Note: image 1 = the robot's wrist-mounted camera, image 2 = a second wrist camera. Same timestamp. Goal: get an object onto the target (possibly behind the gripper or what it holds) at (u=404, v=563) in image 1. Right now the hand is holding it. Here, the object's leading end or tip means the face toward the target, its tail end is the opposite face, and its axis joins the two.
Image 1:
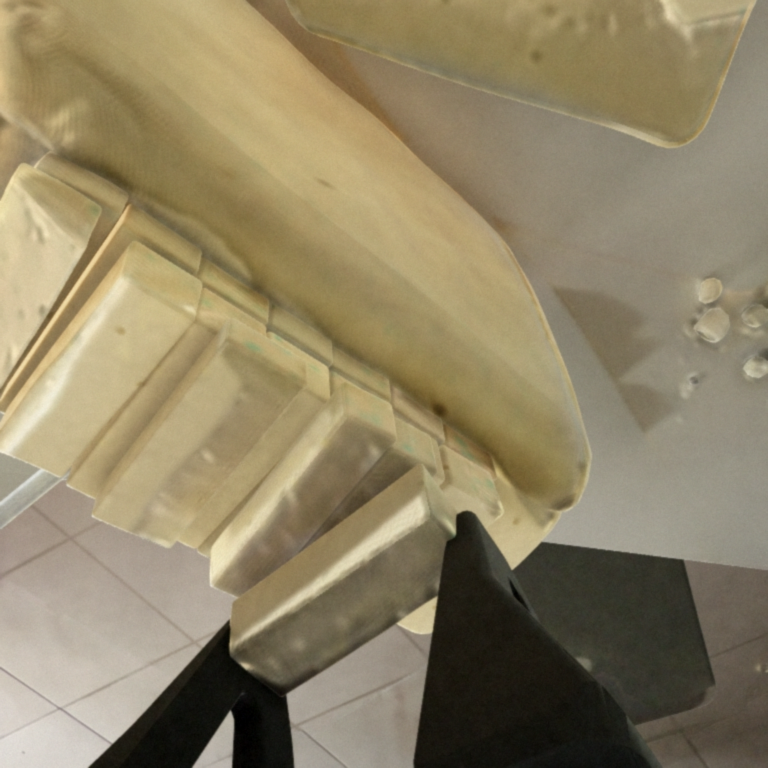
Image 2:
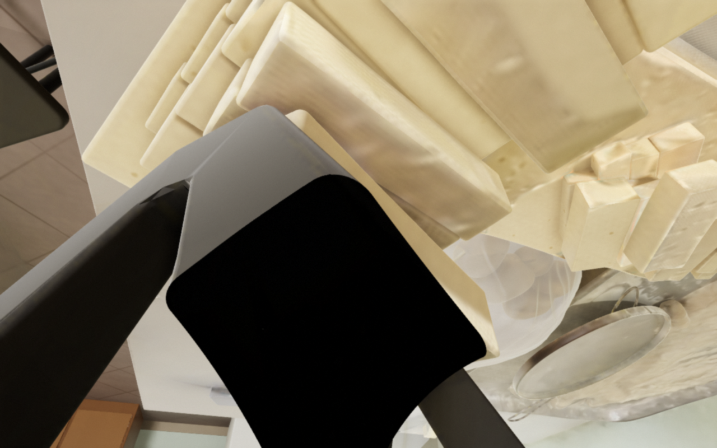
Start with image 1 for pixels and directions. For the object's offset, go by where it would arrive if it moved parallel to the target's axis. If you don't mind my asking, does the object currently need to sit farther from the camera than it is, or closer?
farther
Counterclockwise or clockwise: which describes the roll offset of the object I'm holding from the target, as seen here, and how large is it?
Clockwise, 7°.
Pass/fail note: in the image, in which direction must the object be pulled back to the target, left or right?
Right
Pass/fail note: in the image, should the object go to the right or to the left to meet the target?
To the right
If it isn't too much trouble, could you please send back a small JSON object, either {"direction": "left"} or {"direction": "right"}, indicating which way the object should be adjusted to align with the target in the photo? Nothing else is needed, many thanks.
{"direction": "right"}
